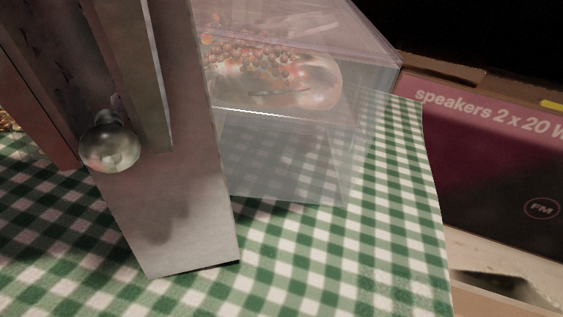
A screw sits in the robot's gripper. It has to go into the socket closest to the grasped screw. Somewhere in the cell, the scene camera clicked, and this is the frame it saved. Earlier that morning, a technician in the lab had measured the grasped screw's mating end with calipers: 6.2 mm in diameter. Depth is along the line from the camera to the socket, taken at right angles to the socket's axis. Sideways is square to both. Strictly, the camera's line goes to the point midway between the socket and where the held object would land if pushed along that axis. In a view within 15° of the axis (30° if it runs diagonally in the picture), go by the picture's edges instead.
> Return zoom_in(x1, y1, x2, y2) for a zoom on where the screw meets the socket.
zoom_in(40, 30, 200, 190)
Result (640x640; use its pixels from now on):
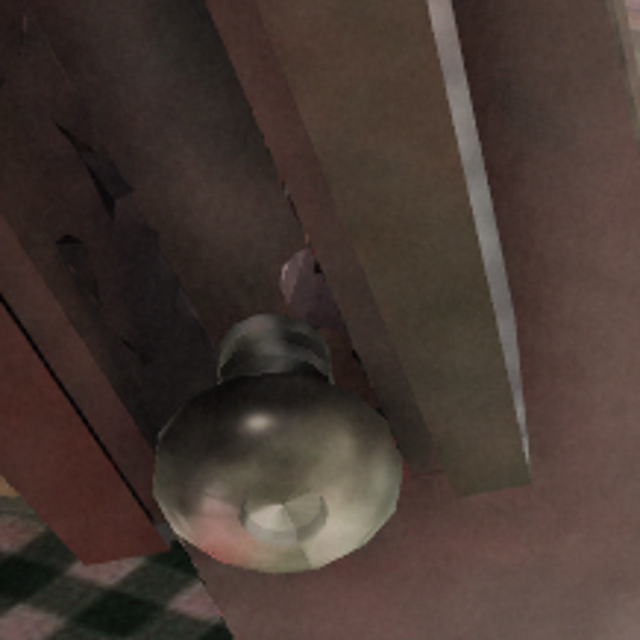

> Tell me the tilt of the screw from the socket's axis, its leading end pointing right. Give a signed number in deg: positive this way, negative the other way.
-9

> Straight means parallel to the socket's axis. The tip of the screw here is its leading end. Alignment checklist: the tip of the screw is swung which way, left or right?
left

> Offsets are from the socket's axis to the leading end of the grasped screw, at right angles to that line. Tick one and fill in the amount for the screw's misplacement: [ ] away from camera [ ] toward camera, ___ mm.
Toward camera, 3 mm

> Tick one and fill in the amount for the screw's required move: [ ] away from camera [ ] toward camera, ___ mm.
Away from camera, 3 mm

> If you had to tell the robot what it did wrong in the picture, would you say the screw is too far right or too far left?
I'd say it's too far left.

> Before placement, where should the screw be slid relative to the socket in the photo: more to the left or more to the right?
It should be slid more to the right.
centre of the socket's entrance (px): (334, 289)
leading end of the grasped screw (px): (275, 358)
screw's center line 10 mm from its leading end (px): (280, 450)
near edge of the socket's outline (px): (346, 248)
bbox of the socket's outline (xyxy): [280, 245, 386, 331]
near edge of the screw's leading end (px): (288, 315)
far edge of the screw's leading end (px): (263, 400)
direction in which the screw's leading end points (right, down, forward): [-0.40, -0.59, 0.70]
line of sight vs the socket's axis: 29°
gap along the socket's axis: 15 mm
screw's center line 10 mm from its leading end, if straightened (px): (245, 451)
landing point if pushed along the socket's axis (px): (311, 248)
